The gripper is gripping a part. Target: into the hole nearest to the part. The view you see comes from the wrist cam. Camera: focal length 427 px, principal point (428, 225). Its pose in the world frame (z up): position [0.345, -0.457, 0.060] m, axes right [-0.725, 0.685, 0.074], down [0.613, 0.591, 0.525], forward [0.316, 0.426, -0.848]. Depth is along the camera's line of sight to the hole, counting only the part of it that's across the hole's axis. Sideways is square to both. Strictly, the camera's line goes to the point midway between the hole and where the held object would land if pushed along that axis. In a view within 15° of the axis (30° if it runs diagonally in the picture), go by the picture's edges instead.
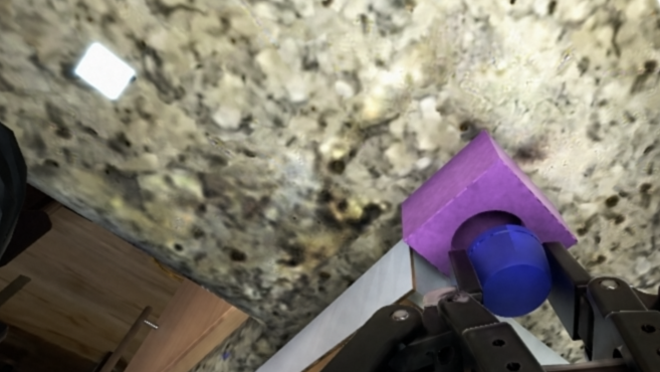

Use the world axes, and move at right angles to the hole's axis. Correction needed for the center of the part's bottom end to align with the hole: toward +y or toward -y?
-y
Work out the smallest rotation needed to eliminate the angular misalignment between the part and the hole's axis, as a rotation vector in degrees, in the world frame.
[0, 0, 0]
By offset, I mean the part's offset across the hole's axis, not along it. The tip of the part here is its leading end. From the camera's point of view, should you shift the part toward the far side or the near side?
The near side
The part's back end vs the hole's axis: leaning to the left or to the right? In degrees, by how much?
0 degrees
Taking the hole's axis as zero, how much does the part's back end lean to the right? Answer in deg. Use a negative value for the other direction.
0
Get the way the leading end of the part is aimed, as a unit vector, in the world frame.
[0.00, -0.01, -1.00]
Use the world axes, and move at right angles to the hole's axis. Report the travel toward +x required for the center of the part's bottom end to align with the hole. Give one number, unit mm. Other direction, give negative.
1.8
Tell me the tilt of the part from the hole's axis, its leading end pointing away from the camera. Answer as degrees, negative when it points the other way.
0
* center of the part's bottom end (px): (502, 256)
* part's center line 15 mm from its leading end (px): (511, 280)
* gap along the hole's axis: 6.5 mm
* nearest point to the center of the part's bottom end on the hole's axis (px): (493, 253)
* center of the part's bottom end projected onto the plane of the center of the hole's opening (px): (499, 247)
